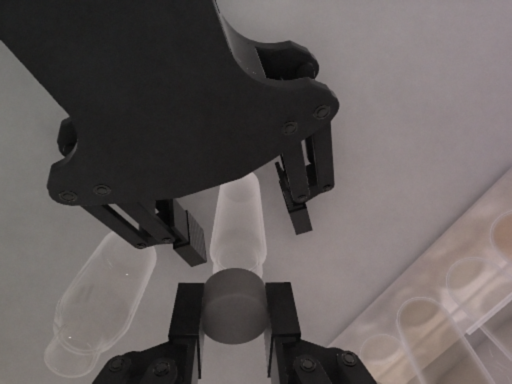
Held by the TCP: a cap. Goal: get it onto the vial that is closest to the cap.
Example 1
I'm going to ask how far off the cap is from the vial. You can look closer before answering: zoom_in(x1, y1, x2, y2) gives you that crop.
zoom_in(170, 240, 280, 350)
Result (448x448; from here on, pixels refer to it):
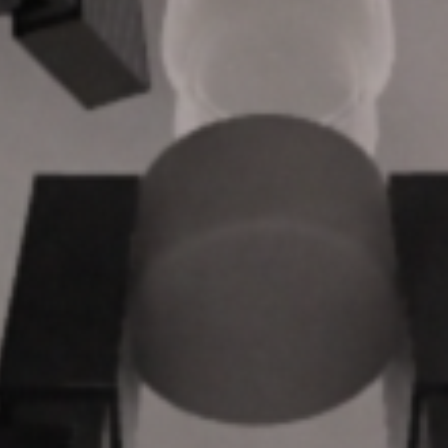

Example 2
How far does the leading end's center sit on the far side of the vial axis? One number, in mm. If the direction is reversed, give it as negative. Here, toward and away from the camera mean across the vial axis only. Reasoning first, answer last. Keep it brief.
Leading end at (261, 211), vial at (276, 141)
Gap along the axis ≈ 2.7 mm
Pushed straight on, it lands at (262, 189)
Its miss has a component of 48.2 px to the far side
Scale that way ≈ 10.27 px/mm
Offset = 48.2 / 10.27 = 4.7 mm
Answer: 4.7

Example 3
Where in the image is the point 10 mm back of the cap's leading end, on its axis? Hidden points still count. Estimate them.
(261, 308)

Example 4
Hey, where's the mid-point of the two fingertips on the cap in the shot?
(261, 255)

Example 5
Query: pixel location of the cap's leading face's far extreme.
(259, 307)

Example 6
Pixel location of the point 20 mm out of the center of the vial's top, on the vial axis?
(273, 325)

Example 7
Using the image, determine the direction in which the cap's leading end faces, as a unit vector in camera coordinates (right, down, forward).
[-0.05, -0.45, 0.89]
